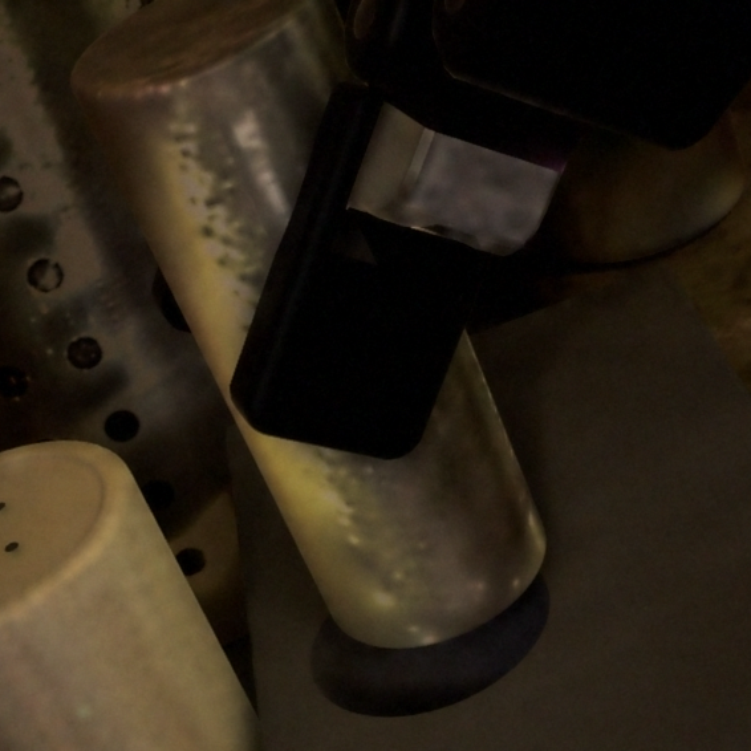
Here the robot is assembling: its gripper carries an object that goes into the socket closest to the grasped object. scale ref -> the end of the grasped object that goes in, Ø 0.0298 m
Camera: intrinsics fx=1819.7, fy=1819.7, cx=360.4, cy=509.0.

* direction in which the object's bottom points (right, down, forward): [0.36, 0.77, 0.54]
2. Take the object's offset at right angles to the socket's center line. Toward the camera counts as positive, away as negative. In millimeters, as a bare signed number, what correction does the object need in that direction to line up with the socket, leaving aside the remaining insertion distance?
9
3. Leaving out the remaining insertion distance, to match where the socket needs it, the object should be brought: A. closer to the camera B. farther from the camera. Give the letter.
A
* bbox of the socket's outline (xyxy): [310, 547, 549, 716]
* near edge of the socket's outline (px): (458, 702)
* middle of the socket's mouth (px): (428, 628)
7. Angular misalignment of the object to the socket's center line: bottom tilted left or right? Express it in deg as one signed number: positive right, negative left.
1
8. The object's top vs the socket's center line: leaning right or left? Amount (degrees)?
left, 1°
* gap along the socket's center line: 1 mm
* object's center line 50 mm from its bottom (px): (294, 248)
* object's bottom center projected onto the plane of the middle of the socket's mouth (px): (440, 577)
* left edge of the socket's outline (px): (311, 676)
